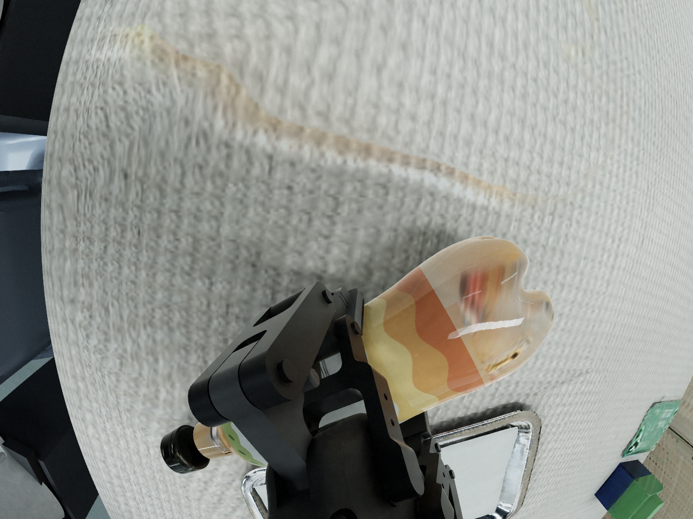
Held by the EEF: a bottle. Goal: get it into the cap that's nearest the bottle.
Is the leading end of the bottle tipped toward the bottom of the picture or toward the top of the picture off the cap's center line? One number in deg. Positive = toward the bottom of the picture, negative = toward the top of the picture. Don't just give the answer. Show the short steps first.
Leading end at (208, 440)
50 mm back along its center line: (267, 417)
If it were straight, that would be at (269, 412)
The difference has a component of 3.6 px toward the bottom of the picture
At about 1.72 px/mm, that's 3.6 / 1.72 = 2.1 mm
Its tail end leans asin(2.1 / 50) = 2° that way, so its leading end points toward the top of the picture
Final answer: -2

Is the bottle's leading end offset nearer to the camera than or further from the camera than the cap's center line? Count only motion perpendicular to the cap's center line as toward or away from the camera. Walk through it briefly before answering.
Leading end at (208, 440), cap at (193, 446)
Gap along the axis ≈ 12.6 mm
Pushed straight in, it lands at (195, 445)
Its miss has a component of 1.8 px further from the camera
Scale that way ≈ 0.94 px/mm
Offset = 1.8 / 0.94 = 1.9 mm
Final answer: further

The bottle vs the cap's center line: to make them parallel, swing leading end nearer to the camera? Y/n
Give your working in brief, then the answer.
Leading end at (208, 440)
50 mm back along its center line: (267, 417)
If it were straight, that would be at (269, 412)
The difference has a component of 3.9 px nearer to the camera
At about 0.78 px/mm, that's 3.9 / 0.78 = 5.0 mm
Its tail end leans asin(5.0 / 50) = 6° that way, so its leading end points further from the camera
Final answer: yes
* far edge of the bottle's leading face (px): (220, 435)
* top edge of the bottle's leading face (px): (200, 421)
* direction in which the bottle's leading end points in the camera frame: [-0.85, 0.51, 0.15]
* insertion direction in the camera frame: [-0.85, 0.52, 0.04]
